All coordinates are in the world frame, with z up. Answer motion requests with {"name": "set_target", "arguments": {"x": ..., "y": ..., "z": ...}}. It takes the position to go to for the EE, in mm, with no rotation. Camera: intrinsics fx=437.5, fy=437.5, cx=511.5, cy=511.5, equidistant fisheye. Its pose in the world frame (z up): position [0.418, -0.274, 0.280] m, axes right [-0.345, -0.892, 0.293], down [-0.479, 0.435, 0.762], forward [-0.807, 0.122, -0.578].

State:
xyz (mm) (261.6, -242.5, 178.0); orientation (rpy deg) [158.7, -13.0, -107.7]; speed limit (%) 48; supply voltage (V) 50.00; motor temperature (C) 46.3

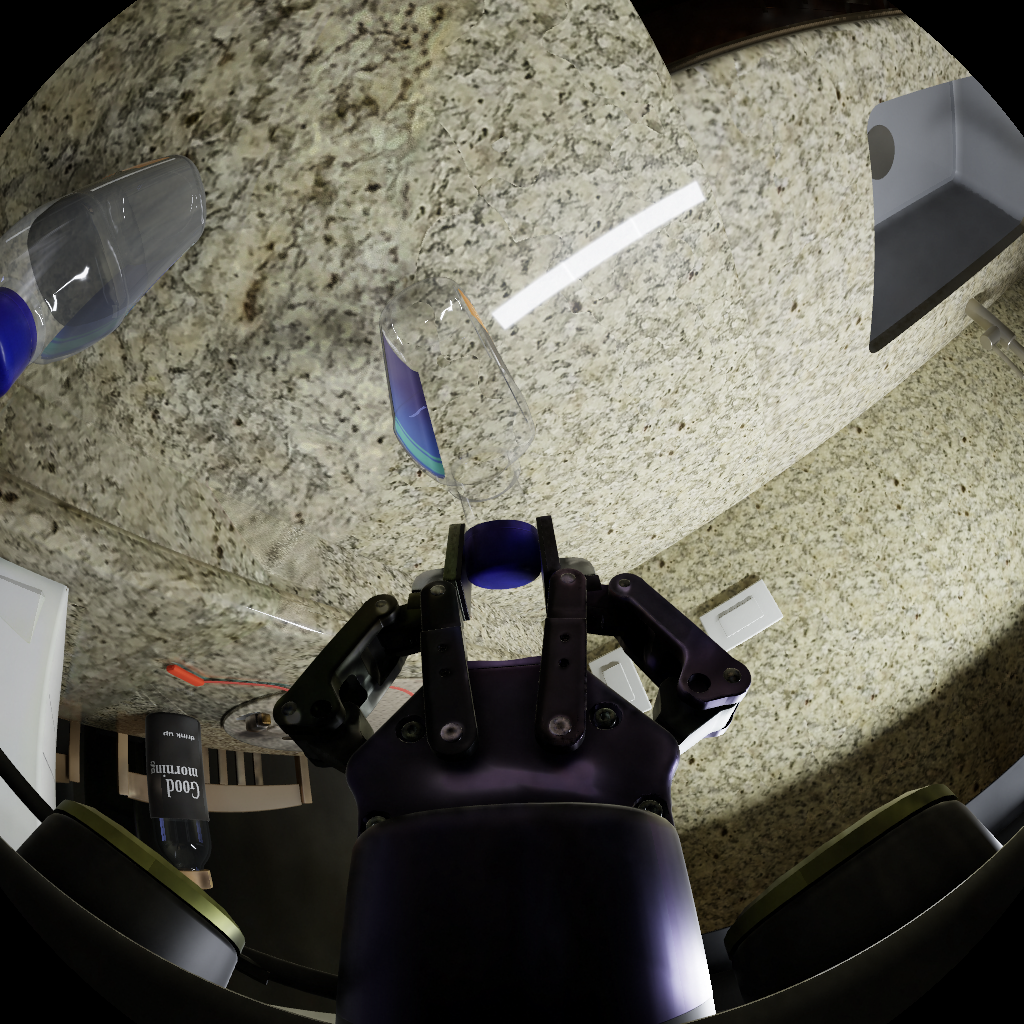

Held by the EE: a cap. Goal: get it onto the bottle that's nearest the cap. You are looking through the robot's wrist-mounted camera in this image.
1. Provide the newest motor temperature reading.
46.3 C

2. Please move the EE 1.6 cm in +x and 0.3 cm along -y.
{"name": "set_target", "arguments": {"x": 277.6, "y": -245.5, "z": 178.0}}

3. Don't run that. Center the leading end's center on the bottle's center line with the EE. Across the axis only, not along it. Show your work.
Now at (261.6, -242.5, 178.0)
Move by (8.2, -3.4, 0.0)
x: 261.6 + 8.2 = 269.8
y: -242.5 - 3.4 = -245.9
z: 178.0 + 0.0 = 178.0
=> {"name": "set_target", "arguments": {"x": 269.8, "y": -245.9, "z": 178.0}}
